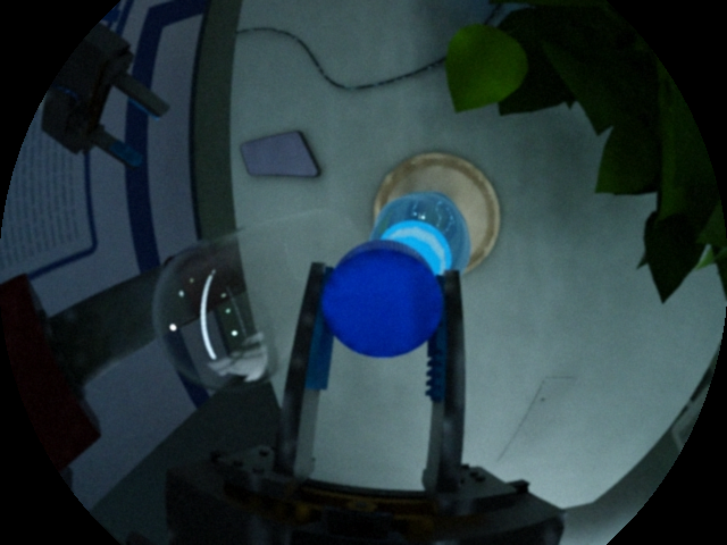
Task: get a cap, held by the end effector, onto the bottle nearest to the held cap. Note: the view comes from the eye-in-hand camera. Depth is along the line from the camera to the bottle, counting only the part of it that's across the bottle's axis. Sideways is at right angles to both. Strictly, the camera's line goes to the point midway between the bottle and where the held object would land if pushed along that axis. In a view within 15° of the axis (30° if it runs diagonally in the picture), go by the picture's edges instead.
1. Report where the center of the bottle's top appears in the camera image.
(407, 270)

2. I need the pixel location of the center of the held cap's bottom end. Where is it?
(383, 288)

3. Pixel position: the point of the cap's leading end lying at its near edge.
(407, 244)

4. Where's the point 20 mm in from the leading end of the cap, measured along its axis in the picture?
(381, 310)

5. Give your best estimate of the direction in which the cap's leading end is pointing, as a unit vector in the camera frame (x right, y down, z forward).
[0.10, -0.31, 0.94]

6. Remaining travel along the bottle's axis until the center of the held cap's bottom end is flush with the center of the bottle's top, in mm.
21 mm

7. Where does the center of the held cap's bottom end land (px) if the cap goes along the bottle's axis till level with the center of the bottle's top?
(394, 271)

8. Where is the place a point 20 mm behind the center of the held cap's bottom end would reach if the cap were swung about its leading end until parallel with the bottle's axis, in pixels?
(368, 311)

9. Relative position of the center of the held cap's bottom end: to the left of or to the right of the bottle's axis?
Left

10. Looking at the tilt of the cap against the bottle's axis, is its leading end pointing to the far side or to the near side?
Far side

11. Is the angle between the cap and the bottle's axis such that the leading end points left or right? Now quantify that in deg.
Left, 11°

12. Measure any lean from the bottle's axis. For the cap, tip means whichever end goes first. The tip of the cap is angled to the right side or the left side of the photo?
It is angled to the left side.

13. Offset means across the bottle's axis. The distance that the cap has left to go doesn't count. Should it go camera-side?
Yes.

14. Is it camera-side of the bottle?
No.

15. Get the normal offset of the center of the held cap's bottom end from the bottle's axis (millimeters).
6 mm
